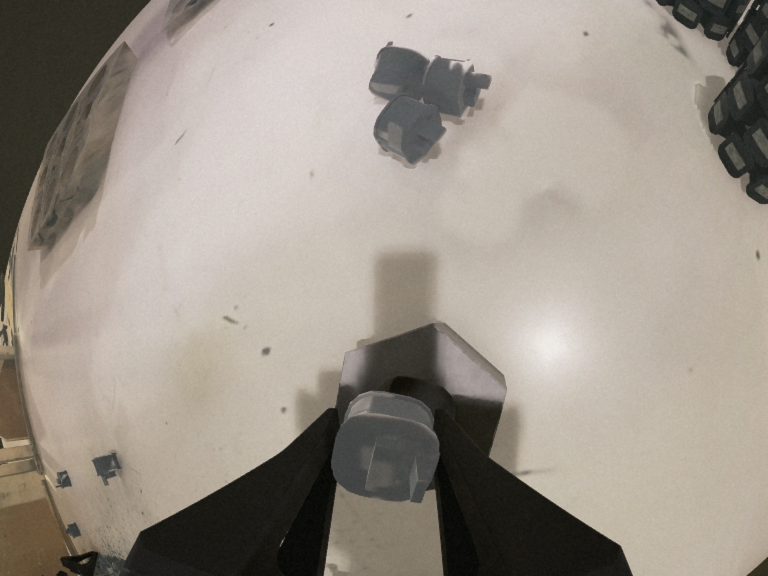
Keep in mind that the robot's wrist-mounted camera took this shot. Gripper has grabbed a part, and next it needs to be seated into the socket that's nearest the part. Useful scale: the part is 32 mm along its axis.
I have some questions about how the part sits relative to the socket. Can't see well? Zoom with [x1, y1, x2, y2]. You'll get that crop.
[290, 300, 530, 540]
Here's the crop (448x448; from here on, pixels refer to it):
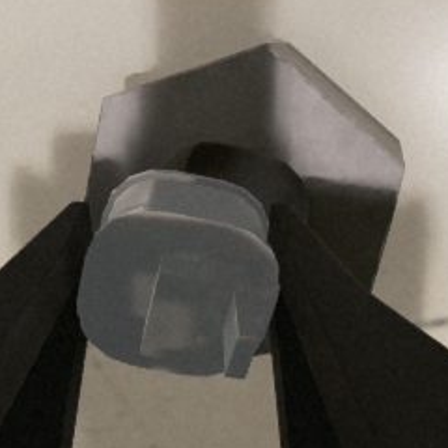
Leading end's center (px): (181, 248)
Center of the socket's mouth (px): (227, 220)
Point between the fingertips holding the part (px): (179, 228)
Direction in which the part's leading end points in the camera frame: [0.05, -0.03, 1.00]
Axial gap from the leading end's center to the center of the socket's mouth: 18.0 mm
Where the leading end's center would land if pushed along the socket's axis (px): (207, 222)
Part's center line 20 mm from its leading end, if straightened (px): (142, 285)
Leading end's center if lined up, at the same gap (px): (204, 246)

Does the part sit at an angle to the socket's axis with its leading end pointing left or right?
Left

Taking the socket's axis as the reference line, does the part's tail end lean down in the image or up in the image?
Down

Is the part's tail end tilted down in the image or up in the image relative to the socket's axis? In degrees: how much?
8 deg down

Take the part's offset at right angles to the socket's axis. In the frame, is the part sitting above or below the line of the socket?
Below

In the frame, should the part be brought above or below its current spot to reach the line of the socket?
Above

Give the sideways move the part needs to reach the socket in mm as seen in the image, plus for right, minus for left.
+4.6 mm

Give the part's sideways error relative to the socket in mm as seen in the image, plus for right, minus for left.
-4.6 mm
